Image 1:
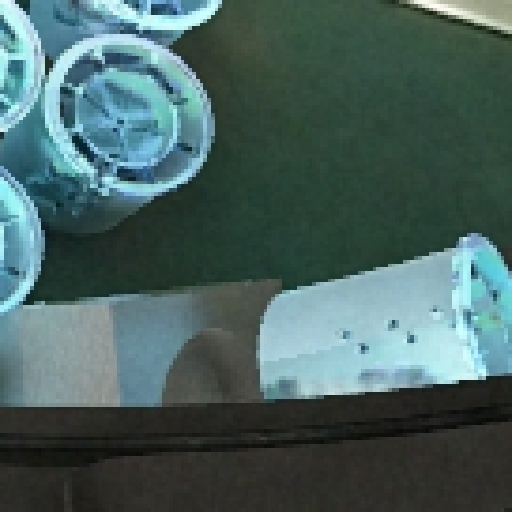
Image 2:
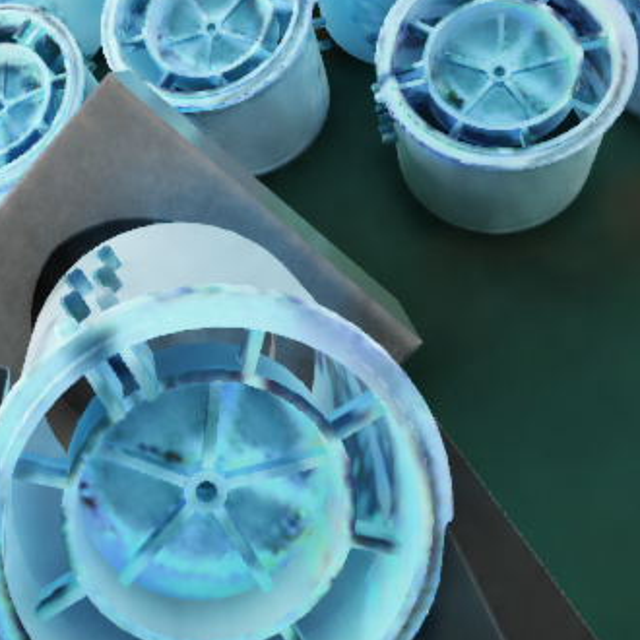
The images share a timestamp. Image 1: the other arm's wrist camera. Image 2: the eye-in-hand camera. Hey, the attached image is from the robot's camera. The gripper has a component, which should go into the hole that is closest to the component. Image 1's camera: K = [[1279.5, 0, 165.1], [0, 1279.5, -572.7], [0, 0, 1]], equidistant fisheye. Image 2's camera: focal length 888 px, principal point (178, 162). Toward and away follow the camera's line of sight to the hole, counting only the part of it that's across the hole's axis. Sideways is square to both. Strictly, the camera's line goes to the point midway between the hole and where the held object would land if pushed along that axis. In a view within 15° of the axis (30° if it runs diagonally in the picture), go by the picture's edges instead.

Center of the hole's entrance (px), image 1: (219, 420)
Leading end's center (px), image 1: (303, 380)
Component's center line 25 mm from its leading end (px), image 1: (393, 360)
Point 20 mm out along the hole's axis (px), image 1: (284, 418)
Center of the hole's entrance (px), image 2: (141, 347)
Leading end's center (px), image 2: (177, 367)
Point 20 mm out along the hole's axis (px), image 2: (127, 384)
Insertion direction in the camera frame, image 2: [0.08, -0.12, 0.99]
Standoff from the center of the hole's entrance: 2.49 cm
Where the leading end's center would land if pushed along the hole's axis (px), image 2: (187, 323)
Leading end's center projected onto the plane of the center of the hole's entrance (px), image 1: (223, 384)
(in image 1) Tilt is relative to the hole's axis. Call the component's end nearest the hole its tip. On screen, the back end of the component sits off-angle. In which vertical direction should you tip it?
Down
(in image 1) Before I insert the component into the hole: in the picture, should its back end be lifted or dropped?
Dropped
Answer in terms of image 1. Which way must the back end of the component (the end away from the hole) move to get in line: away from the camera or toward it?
Toward it
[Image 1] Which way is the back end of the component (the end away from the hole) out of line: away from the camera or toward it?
Away from the camera
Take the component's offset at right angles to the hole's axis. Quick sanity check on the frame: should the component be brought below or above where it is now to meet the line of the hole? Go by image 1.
Below
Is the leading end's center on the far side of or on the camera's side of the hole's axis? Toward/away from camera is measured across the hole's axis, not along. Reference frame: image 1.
Far side
